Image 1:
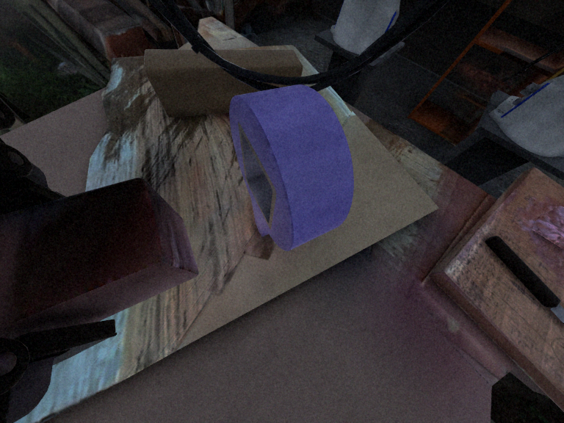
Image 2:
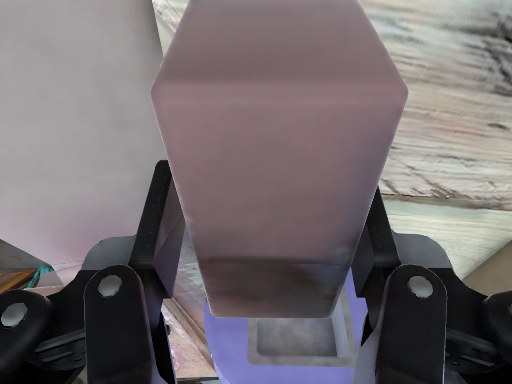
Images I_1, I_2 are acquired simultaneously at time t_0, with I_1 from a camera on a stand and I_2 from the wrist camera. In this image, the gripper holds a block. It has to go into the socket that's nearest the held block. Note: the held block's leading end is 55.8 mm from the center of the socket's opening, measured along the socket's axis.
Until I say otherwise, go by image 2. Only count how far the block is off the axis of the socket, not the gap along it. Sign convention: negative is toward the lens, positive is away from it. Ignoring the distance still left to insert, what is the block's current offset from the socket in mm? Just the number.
-9

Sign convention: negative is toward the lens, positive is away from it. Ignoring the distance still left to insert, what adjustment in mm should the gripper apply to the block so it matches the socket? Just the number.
9

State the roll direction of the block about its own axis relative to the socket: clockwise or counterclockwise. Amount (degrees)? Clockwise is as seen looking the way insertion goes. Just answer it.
0 degrees

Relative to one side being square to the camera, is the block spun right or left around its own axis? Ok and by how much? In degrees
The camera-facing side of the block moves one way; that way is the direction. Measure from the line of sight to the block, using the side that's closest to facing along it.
right, 3 degrees

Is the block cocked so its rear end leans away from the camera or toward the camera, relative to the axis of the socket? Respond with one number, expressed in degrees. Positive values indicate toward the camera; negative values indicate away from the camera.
1
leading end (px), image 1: (176, 232)
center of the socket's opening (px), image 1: (256, 183)
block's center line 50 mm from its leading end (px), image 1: (64, 273)
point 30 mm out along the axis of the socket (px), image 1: (214, 197)
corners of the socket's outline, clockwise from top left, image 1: (240, 130), (272, 189), (268, 224), (246, 179)
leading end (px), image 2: (270, 261)
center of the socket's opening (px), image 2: (298, 306)
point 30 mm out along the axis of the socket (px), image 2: (304, 279)
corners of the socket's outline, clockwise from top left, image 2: (256, 265), (334, 265), (350, 356), (255, 356)
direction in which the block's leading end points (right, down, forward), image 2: [0.01, 0.68, 0.73]
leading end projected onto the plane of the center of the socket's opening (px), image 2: (267, 316)
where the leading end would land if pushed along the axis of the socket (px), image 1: (266, 198)

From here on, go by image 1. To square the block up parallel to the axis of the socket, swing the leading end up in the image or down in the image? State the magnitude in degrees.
0 degrees

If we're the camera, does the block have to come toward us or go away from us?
away from us

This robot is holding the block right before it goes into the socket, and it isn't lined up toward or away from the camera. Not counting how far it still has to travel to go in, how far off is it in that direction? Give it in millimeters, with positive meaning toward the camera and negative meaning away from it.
+14 mm
